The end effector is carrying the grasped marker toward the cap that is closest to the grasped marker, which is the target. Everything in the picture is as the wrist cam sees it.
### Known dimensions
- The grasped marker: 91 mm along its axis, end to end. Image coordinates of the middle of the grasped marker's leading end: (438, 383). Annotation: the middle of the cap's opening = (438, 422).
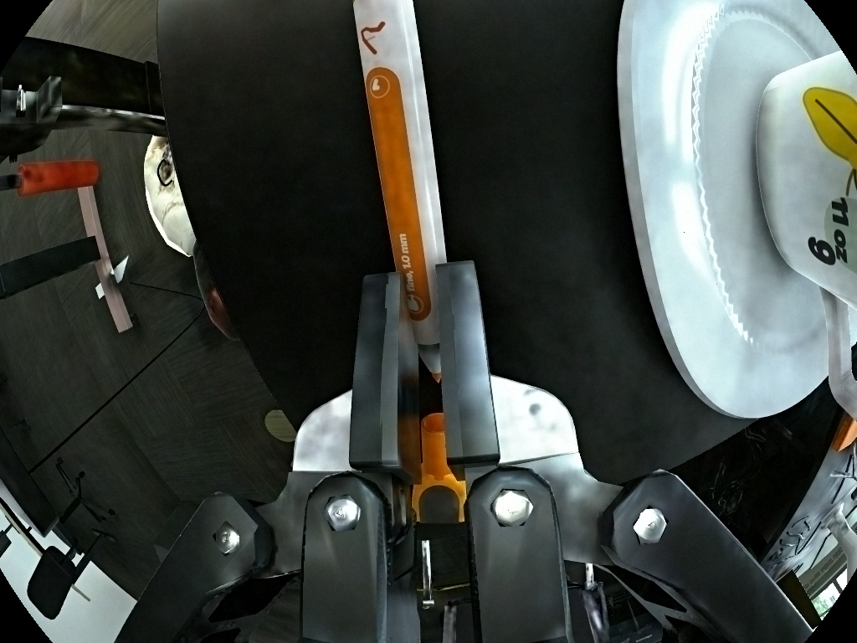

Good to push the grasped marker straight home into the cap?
Not yet. Tilt the grasped marker's tail end 5° to the right and 11° away from the viewer, pivoting on its leading end. Move the grasped marker 4.3 mm away from the viewer. Then slide it straight in.
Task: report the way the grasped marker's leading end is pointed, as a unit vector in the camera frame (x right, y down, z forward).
[0.13, 0.84, 0.52]
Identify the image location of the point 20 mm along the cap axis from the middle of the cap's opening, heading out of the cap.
(437, 361)
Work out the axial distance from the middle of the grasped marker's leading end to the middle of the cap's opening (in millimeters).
16.0
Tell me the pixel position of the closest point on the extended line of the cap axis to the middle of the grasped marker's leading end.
(437, 375)
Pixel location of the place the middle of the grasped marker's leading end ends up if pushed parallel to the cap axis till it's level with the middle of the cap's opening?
(439, 432)
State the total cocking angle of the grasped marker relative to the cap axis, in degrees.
13
